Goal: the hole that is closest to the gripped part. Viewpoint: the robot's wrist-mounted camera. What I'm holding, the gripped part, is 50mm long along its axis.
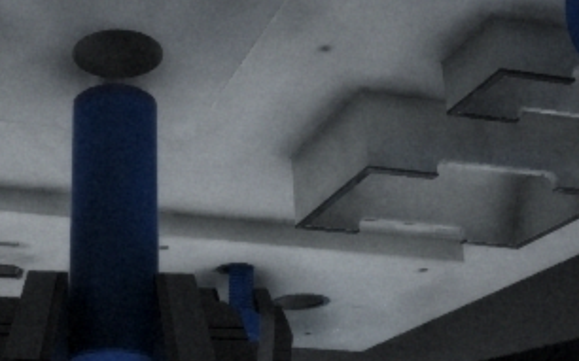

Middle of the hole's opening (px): (117, 55)
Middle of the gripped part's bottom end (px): (114, 103)
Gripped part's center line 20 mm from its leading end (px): (113, 200)
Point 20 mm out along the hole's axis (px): (117, 153)
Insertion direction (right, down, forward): [0.01, -0.95, 0.30]
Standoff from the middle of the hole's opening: 6.8 mm
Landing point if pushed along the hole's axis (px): (115, 72)
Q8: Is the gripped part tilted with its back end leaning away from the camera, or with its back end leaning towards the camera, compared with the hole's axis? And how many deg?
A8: 0°
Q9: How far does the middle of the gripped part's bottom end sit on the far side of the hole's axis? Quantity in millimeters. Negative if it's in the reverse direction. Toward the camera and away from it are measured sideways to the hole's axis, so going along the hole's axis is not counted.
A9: 5.8
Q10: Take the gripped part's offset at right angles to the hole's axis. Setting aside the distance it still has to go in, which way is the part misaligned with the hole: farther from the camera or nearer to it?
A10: Farther
